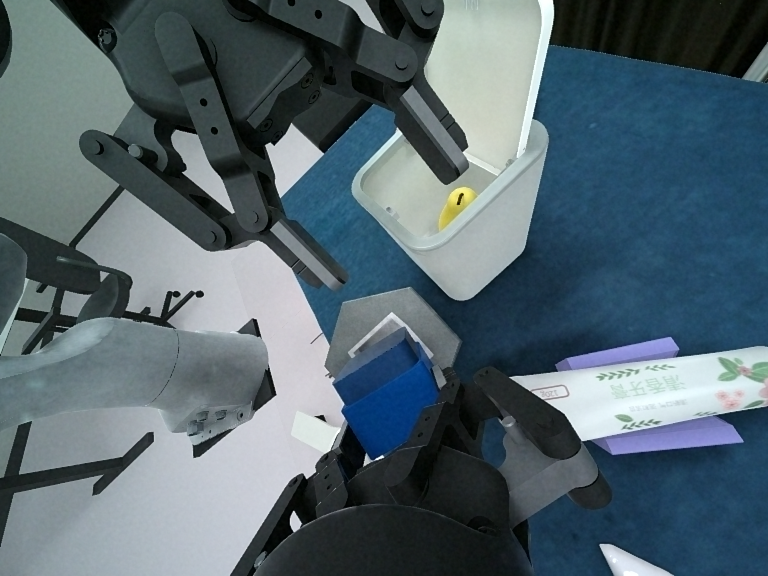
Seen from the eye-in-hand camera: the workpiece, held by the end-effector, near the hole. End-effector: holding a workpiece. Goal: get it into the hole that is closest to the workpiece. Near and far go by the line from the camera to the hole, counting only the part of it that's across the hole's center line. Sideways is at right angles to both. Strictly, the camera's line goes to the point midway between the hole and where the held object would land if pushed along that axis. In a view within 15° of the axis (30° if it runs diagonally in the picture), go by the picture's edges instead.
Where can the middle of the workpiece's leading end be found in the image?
(393, 369)

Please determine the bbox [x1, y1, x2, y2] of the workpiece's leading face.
[354, 328, 440, 411]

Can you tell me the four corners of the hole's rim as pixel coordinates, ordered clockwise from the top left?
(351, 354), (392, 316), (427, 354), (384, 392)

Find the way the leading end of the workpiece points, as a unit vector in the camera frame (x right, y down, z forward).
[0.08, -0.01, 1.00]

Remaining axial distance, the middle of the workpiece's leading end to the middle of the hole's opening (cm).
Hard to tell at this size: probably 5.30 to 8.40 cm. A closer look would help.

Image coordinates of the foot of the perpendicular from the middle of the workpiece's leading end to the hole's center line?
(378, 374)

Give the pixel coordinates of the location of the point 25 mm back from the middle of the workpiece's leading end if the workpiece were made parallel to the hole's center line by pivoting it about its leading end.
(389, 379)

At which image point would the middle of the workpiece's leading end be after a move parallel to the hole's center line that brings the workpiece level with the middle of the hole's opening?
(400, 349)

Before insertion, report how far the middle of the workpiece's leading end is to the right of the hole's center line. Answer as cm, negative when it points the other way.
1.03

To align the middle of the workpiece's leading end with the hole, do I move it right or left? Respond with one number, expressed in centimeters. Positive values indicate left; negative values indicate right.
1.03

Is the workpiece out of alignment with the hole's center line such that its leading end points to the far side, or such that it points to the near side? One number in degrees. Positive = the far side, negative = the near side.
3

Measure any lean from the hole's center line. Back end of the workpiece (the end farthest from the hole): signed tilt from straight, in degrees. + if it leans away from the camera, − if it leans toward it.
-3°

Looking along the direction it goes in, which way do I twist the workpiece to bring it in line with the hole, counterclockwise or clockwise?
Twist it 10° counterclockwise.

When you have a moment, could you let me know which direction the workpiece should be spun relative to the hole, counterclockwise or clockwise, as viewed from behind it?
Counterclockwise

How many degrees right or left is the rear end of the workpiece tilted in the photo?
4° right.

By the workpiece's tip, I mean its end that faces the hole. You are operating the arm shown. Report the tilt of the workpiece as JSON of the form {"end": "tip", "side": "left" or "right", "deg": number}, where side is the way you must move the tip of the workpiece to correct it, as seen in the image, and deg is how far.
{"end": "tip", "side": "right", "deg": 4}

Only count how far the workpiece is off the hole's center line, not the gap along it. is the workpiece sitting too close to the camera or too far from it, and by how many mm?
too close to the camera, 11.2 mm

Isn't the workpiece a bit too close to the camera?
Yes
